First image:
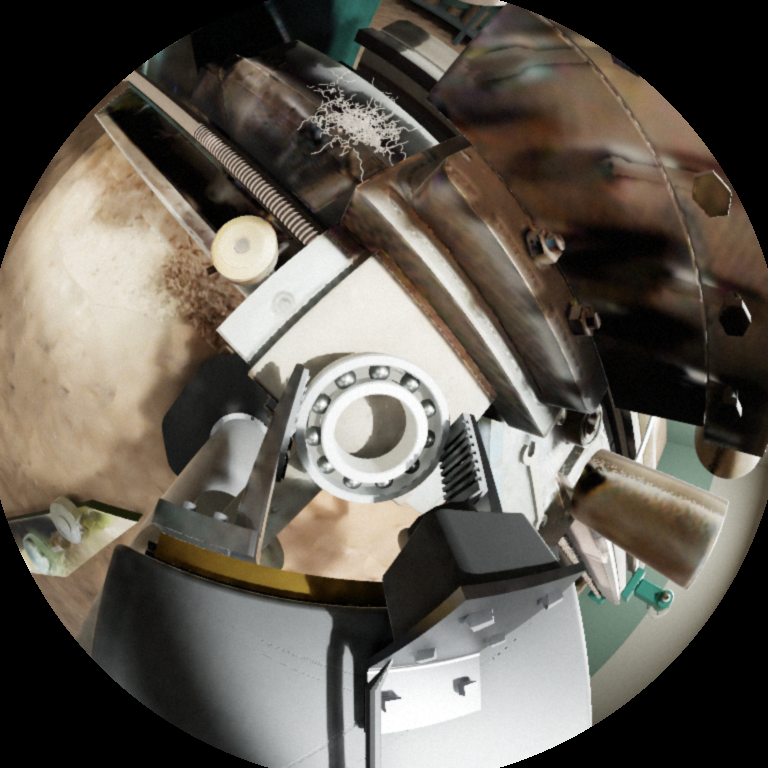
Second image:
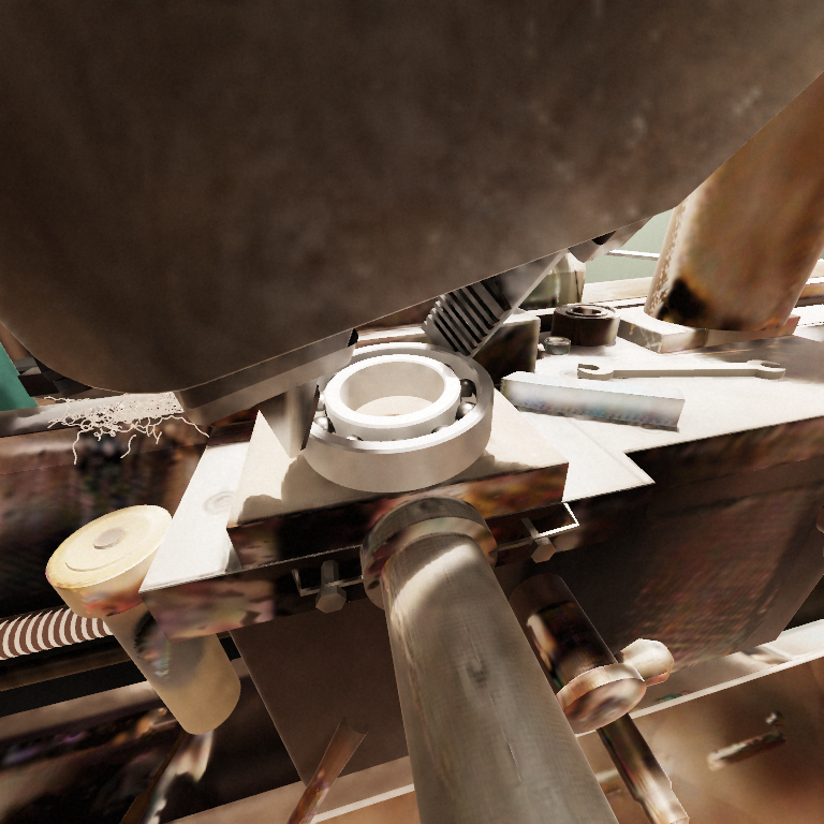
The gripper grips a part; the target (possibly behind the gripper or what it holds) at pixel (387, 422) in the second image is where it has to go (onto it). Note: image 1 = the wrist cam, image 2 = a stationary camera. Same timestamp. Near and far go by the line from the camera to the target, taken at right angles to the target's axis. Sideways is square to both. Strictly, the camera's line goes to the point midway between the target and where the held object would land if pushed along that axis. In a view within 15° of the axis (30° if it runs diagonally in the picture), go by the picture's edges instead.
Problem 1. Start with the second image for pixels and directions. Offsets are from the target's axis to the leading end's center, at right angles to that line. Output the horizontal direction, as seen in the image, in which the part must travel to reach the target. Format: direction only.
left

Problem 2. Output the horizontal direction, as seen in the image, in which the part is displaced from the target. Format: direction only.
right

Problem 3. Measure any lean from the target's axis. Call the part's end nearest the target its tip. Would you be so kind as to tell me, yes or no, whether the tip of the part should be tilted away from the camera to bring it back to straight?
No

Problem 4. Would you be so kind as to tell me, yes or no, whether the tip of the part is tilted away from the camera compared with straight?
Yes

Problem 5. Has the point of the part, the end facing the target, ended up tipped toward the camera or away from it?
Away from it

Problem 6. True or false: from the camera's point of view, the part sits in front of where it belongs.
True
